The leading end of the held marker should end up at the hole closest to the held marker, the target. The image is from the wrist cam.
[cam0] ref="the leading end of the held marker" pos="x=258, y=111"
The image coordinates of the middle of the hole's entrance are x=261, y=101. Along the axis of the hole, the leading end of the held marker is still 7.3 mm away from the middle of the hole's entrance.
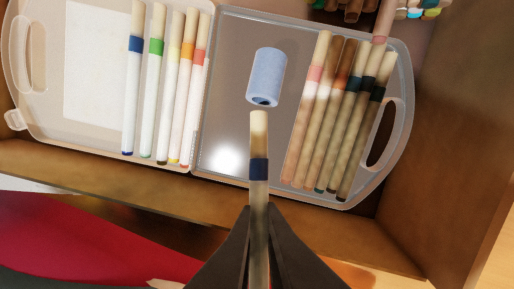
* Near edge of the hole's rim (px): x=262, y=97
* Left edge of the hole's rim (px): x=251, y=98
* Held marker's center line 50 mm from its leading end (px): x=258, y=202
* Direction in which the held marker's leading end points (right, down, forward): [0.00, -1.00, 0.10]
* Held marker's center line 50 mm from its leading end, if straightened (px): x=238, y=200
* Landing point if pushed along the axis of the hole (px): x=261, y=99
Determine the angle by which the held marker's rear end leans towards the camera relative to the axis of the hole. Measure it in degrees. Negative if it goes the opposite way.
-1
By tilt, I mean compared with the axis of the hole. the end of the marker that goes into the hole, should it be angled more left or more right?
right
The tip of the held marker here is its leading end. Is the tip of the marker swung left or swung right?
It's swung left.
